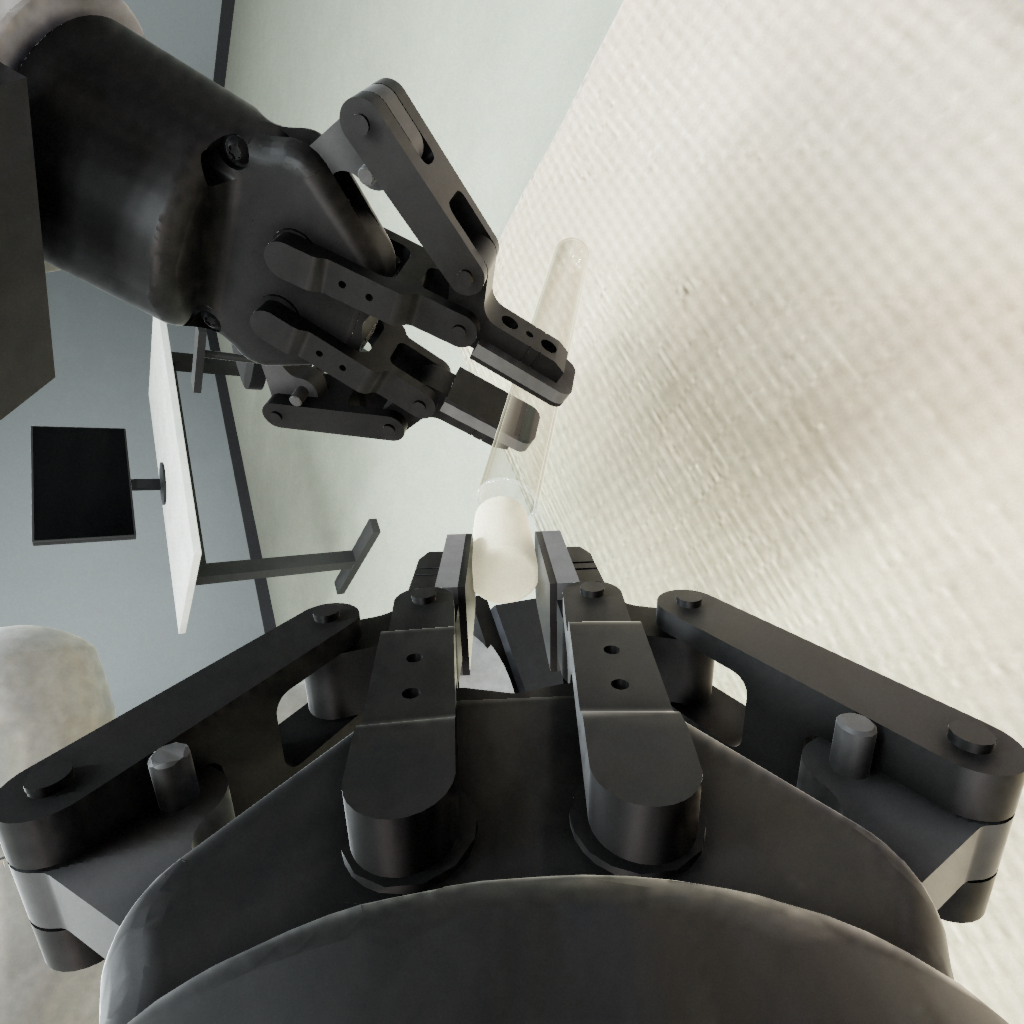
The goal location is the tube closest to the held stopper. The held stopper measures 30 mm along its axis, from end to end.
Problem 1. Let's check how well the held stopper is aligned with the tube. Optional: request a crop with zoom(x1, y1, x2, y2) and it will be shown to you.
zoom(390, 440, 570, 620)
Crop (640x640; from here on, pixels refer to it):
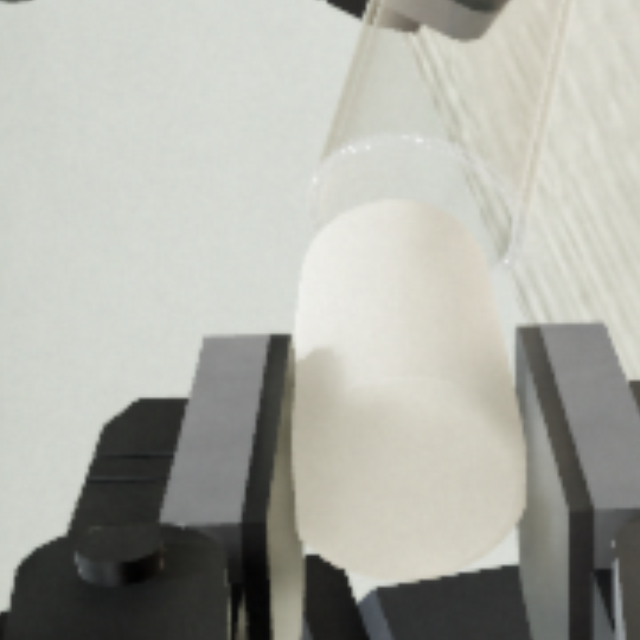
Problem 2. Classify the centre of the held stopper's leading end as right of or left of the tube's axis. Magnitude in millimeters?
0.6 mm left
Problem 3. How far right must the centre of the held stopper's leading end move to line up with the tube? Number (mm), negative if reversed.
0.6
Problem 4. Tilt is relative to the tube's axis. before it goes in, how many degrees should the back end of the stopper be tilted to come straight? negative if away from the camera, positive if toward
-16°
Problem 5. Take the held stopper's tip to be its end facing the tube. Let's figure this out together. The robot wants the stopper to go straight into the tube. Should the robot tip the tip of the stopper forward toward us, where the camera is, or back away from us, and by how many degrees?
Forward toward us, 16 degrees.
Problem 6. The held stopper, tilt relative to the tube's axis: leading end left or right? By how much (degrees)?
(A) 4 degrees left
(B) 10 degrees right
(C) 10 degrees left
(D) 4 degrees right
C
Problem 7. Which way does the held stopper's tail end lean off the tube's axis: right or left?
Right
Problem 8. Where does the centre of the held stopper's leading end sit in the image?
(394, 274)
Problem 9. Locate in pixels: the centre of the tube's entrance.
(415, 223)
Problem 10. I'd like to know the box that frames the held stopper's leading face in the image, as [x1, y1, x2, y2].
[301, 193, 488, 351]
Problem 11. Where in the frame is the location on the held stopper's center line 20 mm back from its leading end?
(401, 411)
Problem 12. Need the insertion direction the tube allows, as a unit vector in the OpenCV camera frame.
[0.18, -0.71, 0.68]
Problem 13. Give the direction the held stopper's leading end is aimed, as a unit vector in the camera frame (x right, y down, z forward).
[-0.04, -0.53, 0.84]
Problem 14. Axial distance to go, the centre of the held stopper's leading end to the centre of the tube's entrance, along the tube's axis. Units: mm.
7.0 mm
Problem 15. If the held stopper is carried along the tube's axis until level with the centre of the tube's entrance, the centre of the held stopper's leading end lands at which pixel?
(409, 218)
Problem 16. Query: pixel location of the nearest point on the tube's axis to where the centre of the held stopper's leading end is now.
(400, 279)
